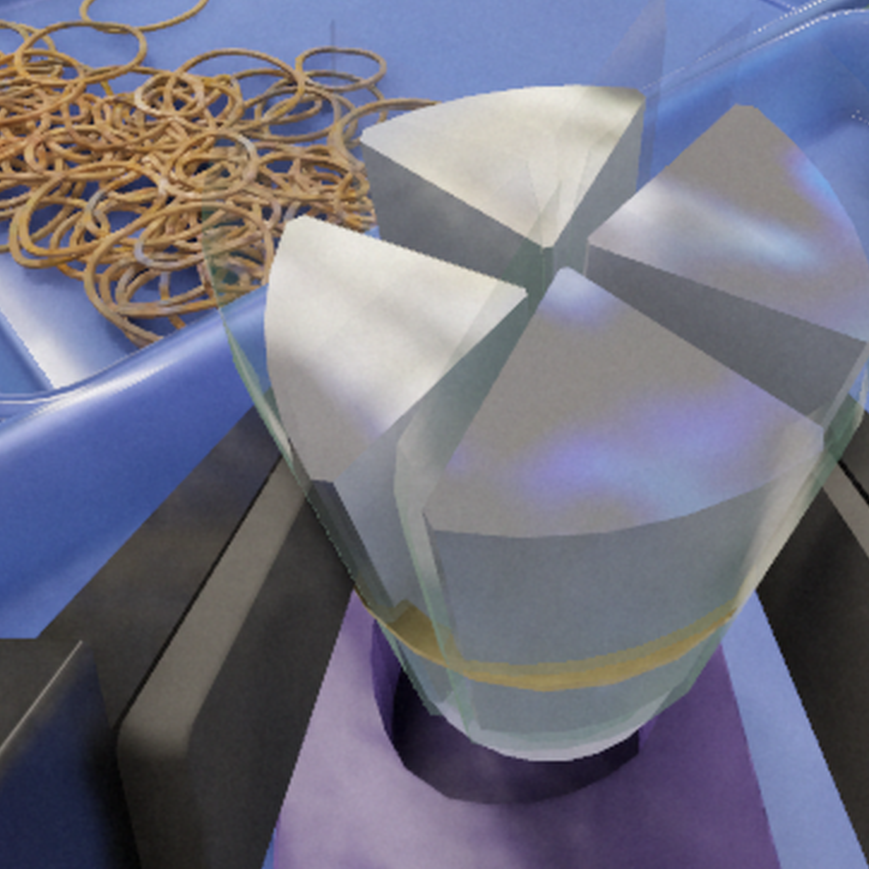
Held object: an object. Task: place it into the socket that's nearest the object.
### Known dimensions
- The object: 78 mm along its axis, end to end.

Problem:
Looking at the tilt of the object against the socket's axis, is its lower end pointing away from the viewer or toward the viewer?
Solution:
Away

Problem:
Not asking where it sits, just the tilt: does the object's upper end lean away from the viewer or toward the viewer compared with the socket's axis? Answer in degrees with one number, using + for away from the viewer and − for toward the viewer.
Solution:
-5
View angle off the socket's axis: 22 degrees
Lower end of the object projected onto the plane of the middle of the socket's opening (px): (544,644)
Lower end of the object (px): (546,615)
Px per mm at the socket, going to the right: 7.2
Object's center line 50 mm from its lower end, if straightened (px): (565,370)
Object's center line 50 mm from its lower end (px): (552,413)
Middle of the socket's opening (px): (516,647)

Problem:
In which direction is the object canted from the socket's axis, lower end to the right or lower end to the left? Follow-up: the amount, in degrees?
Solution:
Right, 1 degree
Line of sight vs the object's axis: 19 degrees
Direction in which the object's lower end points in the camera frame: [0.01, 0.56, 0.83]
